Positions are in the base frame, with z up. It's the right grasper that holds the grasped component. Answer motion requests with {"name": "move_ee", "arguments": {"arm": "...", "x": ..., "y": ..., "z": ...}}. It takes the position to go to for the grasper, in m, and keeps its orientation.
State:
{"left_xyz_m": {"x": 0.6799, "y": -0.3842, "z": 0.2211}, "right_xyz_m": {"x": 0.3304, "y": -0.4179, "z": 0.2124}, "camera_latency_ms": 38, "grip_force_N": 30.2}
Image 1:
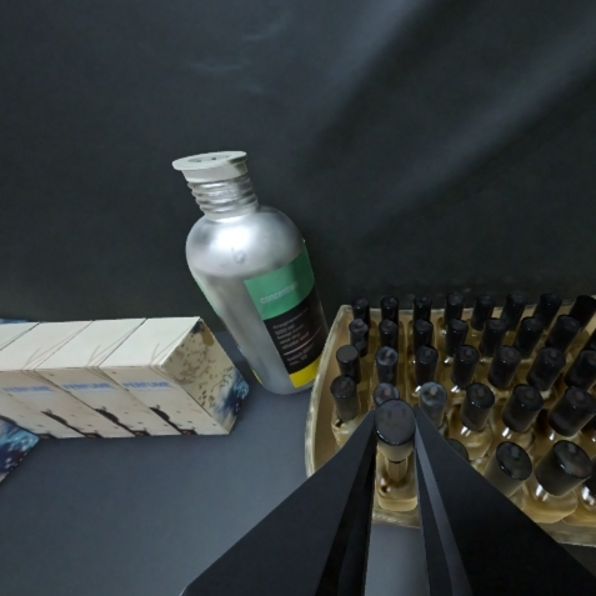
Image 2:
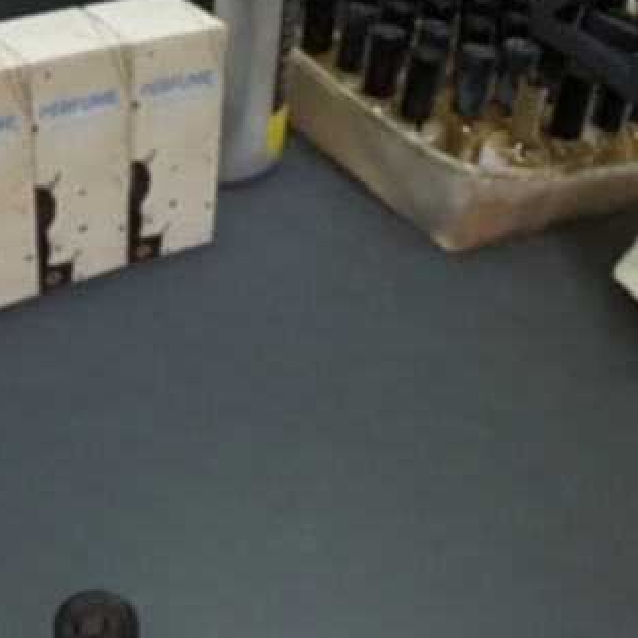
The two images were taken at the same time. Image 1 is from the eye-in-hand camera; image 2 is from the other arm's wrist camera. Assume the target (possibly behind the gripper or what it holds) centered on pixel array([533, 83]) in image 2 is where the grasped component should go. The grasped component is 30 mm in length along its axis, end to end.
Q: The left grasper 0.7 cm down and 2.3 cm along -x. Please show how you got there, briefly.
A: Now at {"x": 0.6799, "y": -0.3842, "z": 0.2211}
Move by {"x": -0.0230, "y": 0.0000, "z": -0.0070}
x: 0.6799 - 0.0230 = 0.6569
y: -0.3842 + 0.0000 = -0.3842
z: 0.2211 - 0.0070 = 0.2141
So: {"name": "move_ee", "arguments": {"arm": "left", "x": 0.6569, "y": -0.3842, "z": 0.2141}}
